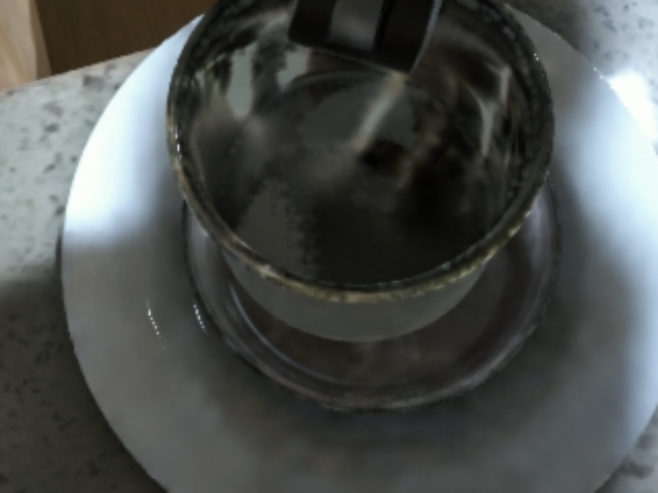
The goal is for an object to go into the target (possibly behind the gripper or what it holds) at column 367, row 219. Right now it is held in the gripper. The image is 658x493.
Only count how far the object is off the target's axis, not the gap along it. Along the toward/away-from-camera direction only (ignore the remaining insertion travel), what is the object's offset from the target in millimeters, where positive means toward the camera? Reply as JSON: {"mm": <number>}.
{"mm": 4}

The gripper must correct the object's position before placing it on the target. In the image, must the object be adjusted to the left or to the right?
To the right
